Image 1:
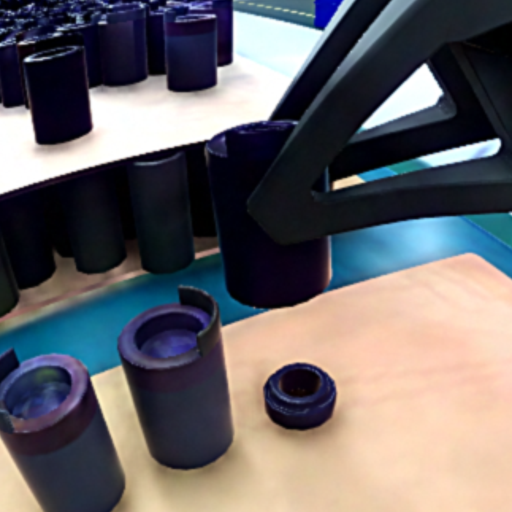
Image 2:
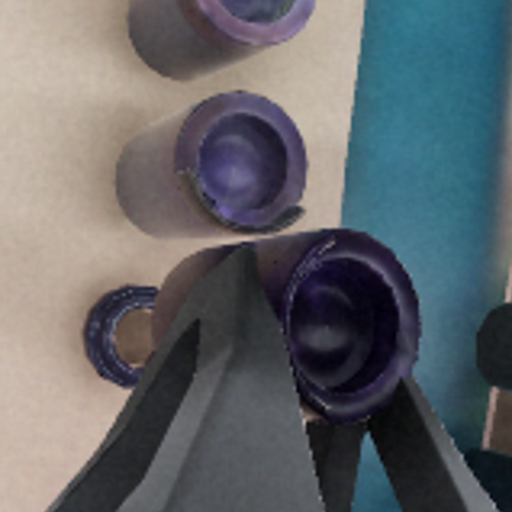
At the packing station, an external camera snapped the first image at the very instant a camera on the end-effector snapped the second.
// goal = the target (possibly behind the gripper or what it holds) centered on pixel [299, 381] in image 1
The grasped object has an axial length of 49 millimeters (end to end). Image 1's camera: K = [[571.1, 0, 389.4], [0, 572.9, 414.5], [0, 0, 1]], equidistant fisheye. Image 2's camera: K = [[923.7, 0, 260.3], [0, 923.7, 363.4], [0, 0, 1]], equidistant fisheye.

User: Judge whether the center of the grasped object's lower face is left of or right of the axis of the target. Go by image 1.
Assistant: left
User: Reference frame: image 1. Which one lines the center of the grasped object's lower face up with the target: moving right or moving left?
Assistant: right
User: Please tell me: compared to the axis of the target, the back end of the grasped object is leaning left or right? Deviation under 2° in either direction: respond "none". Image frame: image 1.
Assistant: left
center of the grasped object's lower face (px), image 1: (278, 279)
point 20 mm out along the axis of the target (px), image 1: (299, 334)
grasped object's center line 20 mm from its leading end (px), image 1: (272, 217)
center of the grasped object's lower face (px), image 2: (222, 325)
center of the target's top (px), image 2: (143, 338)
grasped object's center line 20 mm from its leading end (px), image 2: (272, 325)
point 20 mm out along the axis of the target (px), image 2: (172, 345)
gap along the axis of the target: 41.1 mm
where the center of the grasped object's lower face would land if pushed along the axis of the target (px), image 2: (154, 315)
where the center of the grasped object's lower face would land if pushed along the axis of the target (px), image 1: (282, 384)
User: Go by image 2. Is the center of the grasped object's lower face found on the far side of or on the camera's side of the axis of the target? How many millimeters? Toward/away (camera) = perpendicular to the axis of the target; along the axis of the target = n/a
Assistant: 1.6 mm to the far side
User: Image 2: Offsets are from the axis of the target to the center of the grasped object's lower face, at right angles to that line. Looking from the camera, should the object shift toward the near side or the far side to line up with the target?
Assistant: Near side
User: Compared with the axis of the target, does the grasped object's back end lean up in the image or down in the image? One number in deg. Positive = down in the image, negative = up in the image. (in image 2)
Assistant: -4
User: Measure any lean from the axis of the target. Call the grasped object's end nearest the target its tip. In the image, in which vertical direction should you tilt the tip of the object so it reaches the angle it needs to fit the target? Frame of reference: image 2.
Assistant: Up
